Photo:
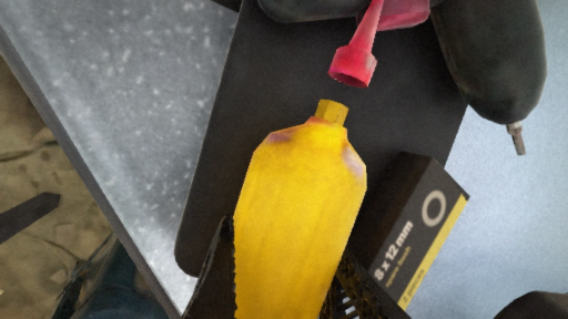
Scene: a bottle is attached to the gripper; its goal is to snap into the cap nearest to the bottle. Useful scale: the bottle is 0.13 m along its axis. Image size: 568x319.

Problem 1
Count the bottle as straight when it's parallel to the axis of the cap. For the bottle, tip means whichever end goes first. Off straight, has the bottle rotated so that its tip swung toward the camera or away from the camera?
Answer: Away from the camera

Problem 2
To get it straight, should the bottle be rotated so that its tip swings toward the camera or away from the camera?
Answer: Toward the camera

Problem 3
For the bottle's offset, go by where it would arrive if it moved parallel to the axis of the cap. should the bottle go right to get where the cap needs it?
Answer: yes

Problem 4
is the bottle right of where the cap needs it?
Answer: no

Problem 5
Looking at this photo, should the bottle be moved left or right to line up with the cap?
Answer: It should be moved right.

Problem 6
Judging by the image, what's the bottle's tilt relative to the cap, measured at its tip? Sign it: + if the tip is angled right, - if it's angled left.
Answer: -3°

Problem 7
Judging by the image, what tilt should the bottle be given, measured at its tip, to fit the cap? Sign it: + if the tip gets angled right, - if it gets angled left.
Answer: 3°

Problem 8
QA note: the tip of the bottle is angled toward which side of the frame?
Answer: Left
